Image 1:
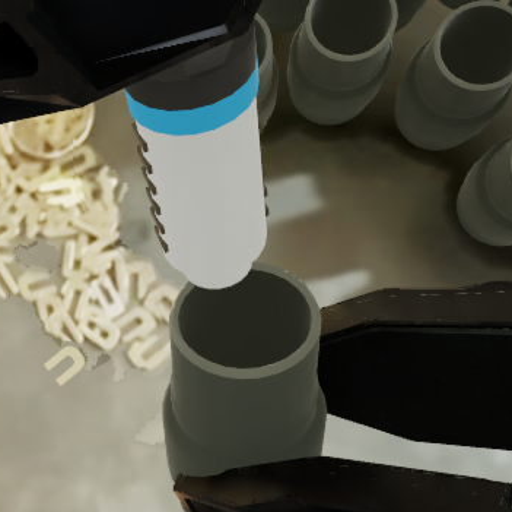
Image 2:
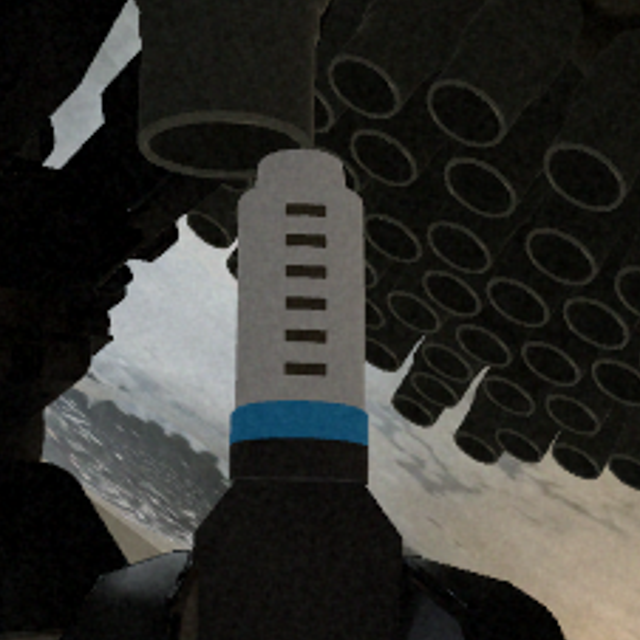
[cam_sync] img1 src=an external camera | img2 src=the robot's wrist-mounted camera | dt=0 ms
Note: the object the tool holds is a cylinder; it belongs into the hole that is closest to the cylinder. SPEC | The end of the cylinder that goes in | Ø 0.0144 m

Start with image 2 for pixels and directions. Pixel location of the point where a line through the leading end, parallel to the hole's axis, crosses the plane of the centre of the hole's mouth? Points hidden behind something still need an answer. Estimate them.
(301, 152)

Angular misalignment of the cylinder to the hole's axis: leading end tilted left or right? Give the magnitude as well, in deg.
Left, 1 degree

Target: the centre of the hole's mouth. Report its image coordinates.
(224, 151)

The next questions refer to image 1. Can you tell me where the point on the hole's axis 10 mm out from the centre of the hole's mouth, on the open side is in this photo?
(243, 265)

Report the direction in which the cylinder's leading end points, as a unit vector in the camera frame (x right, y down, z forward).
[0.24, 0.59, 0.77]

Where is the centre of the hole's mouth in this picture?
(244, 314)

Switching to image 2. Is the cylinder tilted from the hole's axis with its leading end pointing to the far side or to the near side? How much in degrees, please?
Far side, 4 degrees

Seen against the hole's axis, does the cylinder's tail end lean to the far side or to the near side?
Near side

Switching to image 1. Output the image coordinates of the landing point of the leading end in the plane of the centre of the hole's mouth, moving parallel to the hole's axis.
(217, 271)

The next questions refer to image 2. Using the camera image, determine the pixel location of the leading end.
(300, 166)

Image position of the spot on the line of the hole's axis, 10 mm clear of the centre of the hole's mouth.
(222, 228)

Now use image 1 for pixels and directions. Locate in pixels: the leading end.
(217, 262)

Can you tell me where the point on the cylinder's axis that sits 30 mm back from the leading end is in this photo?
(192, 94)

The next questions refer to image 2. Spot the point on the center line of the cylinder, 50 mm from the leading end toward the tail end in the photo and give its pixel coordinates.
(296, 590)

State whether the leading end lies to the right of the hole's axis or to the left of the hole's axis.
Right

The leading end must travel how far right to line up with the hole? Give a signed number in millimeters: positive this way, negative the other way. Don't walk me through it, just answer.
-9.1

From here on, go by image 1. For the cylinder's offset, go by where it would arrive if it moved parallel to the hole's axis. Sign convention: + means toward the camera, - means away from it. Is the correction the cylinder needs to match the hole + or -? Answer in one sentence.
The correction is +.
